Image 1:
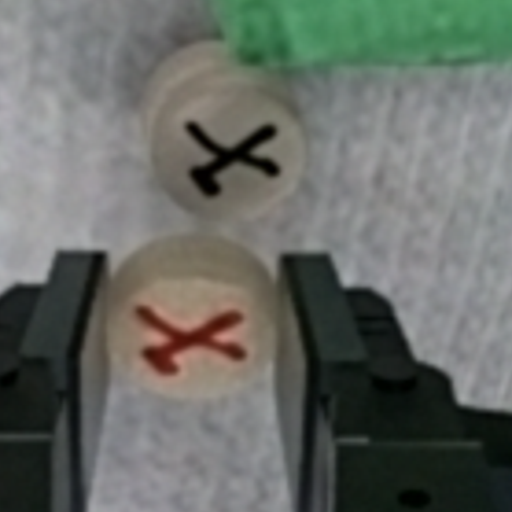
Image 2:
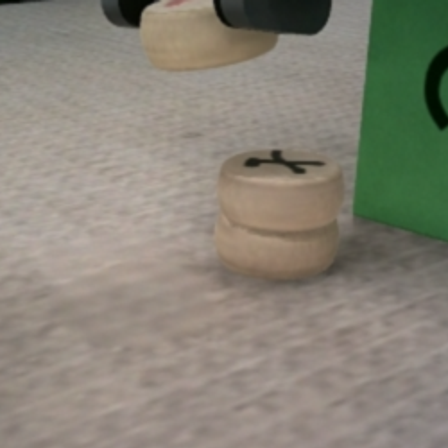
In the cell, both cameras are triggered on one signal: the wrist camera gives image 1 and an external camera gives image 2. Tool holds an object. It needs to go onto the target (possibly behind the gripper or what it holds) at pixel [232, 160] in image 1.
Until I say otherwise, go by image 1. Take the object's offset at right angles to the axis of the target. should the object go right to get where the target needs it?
yes
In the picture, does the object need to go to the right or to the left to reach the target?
It needs to go to the right.
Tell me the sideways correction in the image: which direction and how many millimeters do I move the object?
Right, 9.3 mm
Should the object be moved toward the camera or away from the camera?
toward the camera
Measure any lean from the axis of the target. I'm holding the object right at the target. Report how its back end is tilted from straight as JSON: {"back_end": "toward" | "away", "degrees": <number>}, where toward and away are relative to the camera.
{"back_end": "away", "degrees": 6.8}
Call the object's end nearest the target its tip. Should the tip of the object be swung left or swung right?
It should be swung left.
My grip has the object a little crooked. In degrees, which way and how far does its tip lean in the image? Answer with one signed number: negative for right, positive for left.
-5.8°
